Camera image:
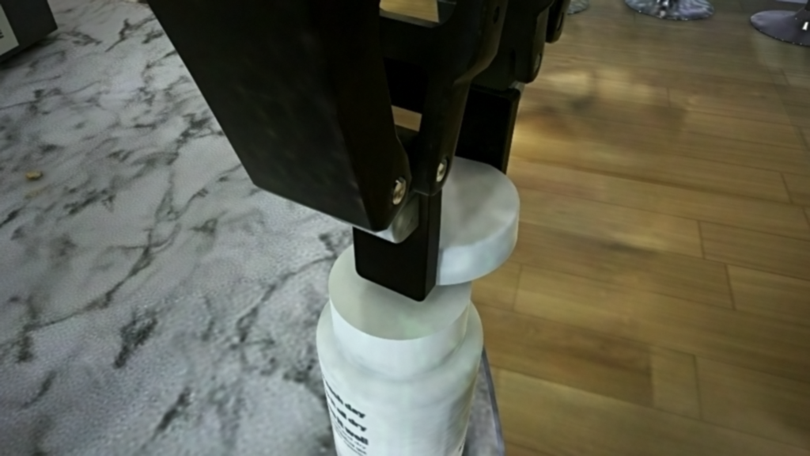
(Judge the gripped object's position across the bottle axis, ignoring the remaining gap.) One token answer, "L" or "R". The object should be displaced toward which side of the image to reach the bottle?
L
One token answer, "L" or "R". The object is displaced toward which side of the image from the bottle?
R
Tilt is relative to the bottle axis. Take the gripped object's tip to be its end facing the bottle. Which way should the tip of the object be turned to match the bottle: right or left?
Left
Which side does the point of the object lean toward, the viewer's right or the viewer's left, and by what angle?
The viewer's right, 4.2°
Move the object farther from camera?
No
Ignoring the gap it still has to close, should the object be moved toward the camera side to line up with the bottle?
Yes
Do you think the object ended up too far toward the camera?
No
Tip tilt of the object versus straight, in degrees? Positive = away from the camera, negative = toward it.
-2.5°
